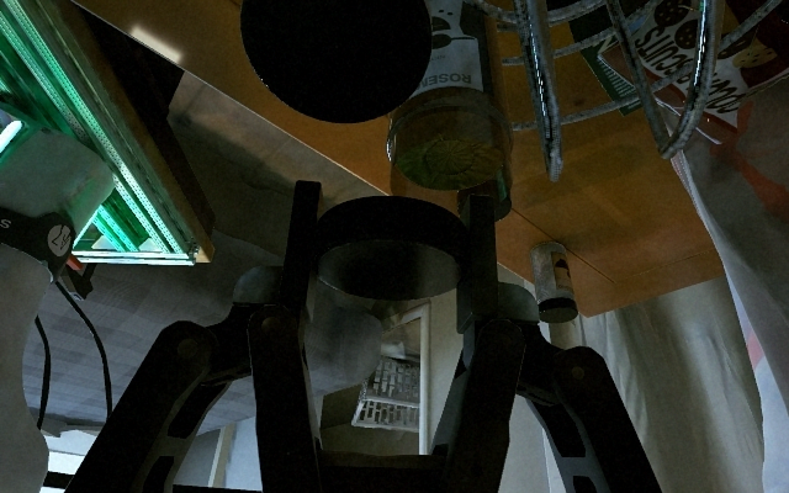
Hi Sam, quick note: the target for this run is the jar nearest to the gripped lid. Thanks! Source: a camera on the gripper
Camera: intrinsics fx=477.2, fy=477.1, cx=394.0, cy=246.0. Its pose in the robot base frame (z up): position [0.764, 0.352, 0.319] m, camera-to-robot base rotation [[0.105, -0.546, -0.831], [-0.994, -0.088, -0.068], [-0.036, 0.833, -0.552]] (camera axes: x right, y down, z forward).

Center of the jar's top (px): (449, 154)
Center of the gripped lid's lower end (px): (391, 236)
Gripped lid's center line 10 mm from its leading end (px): (390, 266)
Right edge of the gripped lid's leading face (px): (467, 237)
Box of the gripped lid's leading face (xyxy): [316, 195, 467, 267]
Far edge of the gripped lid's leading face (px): (395, 267)
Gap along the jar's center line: 34.6 mm
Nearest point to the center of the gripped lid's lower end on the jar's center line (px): (452, 238)
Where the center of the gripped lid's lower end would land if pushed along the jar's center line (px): (395, 152)
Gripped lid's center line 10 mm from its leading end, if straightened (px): (390, 264)
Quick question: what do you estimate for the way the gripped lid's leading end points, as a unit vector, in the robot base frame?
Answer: [0.11, 0.00, -0.99]
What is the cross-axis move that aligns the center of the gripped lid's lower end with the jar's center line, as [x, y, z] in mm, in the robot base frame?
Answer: [1.5, -18.1, 0.0]
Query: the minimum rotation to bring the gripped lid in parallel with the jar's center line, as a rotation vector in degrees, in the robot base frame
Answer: [0, 6, 0]
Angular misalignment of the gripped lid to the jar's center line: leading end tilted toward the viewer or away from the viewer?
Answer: Toward
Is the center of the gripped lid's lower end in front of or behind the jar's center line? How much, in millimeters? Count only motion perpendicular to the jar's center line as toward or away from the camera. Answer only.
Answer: 1.2 mm in front
